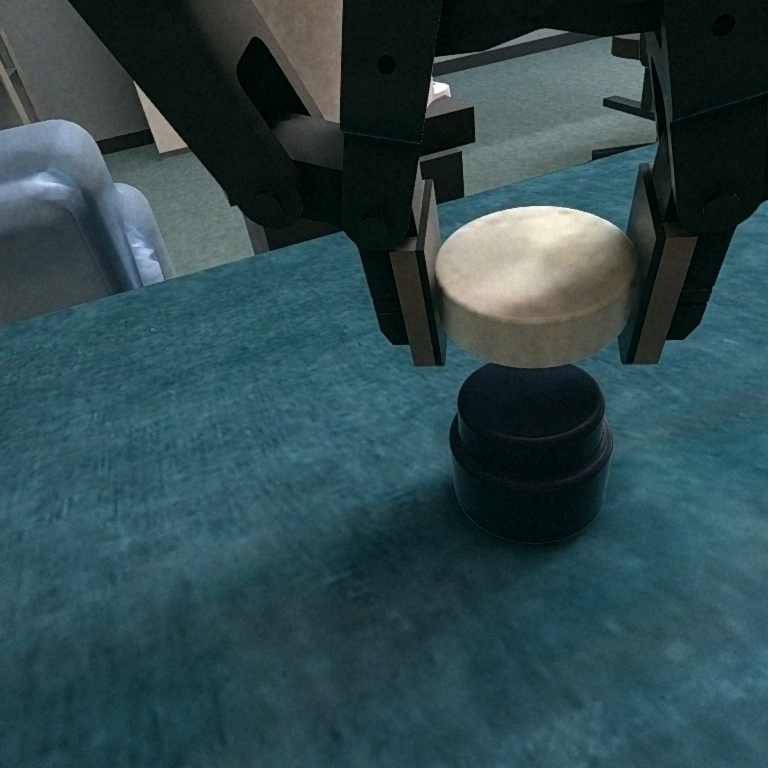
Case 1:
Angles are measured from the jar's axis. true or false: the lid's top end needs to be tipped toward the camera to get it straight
false

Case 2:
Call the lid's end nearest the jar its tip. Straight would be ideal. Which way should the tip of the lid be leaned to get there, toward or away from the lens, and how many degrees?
Toward the lens, 8°

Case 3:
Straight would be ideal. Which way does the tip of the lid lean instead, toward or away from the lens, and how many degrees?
Away from the lens, 8°

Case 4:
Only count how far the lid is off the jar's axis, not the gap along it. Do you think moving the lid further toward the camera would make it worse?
No
